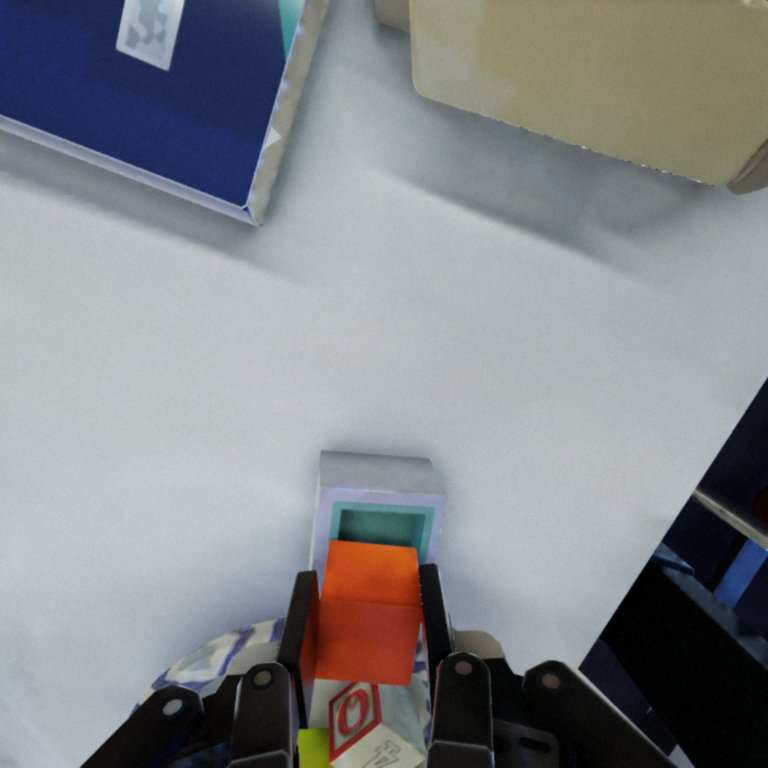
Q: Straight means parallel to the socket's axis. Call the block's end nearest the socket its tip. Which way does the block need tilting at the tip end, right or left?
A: Left

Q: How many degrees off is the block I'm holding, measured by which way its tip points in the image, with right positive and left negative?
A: 6°

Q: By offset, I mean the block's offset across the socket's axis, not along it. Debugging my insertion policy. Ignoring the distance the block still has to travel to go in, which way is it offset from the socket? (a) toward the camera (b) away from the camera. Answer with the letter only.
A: b

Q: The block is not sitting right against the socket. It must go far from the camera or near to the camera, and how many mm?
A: Near to the camera, by 5.9 mm.

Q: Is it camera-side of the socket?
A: No.

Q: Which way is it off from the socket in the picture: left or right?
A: Left

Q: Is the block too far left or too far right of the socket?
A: left

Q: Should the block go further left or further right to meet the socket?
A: right

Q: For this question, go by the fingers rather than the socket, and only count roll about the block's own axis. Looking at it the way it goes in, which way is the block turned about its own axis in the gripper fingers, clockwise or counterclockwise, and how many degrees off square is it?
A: 10° clockwise
